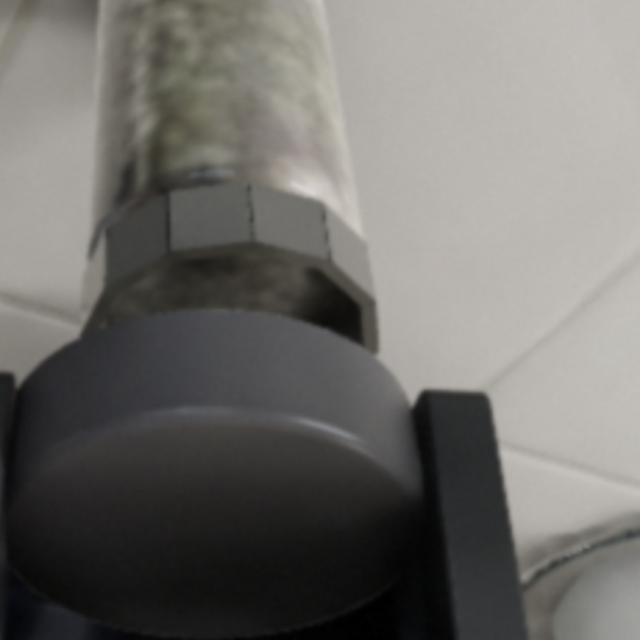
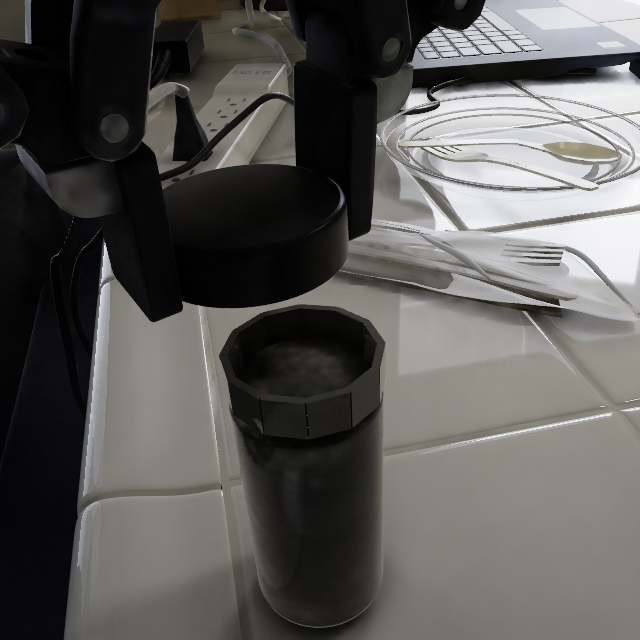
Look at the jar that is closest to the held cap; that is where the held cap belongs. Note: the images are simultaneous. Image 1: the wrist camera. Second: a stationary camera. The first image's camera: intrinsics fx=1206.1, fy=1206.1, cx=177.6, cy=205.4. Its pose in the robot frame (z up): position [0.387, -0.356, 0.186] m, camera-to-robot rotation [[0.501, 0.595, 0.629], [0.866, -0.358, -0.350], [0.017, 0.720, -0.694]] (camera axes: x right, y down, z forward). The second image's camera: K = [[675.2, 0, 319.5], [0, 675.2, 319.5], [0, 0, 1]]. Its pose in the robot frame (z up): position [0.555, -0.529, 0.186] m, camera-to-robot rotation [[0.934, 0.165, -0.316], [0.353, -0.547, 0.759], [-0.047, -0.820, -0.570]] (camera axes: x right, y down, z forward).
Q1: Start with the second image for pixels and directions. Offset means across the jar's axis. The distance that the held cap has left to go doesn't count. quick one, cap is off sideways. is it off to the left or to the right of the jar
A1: to the left
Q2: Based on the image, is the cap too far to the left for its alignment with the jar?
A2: Yes
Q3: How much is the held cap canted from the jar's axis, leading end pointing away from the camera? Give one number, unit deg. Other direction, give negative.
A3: 0
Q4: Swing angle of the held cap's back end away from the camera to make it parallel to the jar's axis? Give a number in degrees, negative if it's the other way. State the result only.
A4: 0
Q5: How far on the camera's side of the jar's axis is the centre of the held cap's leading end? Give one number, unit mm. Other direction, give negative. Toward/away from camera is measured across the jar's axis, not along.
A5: -8.0
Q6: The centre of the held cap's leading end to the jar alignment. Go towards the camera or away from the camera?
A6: Towards
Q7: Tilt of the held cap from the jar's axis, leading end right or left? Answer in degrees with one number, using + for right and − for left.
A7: 1
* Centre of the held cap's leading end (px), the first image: (208, 438)
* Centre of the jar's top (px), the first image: (231, 345)
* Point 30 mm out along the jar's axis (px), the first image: (243, 554)
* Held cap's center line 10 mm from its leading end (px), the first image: (210, 518)
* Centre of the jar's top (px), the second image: (302, 348)
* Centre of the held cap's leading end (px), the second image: (250, 254)
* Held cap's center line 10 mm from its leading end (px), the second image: (244, 214)
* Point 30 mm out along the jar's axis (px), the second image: (293, 235)
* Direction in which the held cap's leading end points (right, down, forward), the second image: [0.07, 0.82, 0.57]
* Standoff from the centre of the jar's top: 22.2 mm
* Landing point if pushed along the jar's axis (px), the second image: (259, 332)
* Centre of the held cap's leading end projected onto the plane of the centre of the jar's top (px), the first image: (202, 285)
